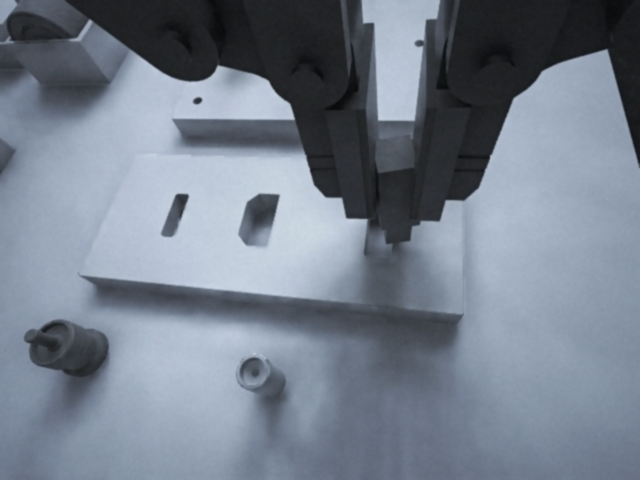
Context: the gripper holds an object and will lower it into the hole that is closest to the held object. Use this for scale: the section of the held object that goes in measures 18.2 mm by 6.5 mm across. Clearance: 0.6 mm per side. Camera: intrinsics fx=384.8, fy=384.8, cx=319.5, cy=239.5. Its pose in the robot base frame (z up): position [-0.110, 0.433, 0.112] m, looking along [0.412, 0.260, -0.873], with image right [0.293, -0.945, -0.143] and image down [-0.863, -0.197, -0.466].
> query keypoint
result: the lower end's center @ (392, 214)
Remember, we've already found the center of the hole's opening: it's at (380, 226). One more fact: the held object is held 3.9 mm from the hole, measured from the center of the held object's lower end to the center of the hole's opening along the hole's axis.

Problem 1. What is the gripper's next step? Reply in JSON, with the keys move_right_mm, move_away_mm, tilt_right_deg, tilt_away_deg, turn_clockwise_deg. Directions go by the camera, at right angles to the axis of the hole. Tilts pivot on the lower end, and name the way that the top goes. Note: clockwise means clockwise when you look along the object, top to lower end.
{"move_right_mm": -3.3, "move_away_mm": -1.6, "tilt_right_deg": 0, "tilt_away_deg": -1, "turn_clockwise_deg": 14}
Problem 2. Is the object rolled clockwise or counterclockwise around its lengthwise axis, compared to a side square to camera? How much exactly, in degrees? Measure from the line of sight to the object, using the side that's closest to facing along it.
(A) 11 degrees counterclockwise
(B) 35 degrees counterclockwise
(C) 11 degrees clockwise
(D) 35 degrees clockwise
A
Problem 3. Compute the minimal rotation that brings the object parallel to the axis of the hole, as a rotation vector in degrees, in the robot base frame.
[0, 0, 0]
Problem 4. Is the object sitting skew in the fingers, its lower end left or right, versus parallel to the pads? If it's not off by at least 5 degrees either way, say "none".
none
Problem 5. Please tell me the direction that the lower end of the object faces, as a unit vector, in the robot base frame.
[-0.01, -0.01, -1.00]
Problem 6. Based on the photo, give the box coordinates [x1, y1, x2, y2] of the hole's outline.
[363, 197, 396, 257]
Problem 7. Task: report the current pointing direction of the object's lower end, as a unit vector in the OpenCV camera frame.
[0.15, 0.47, 0.87]
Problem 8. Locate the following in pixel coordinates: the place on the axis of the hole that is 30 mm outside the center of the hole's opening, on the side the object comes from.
(379, 158)
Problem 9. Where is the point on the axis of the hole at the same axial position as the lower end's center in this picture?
(380, 219)
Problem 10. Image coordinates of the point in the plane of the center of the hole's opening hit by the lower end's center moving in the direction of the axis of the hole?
(392, 221)
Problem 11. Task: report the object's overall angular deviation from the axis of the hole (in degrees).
1
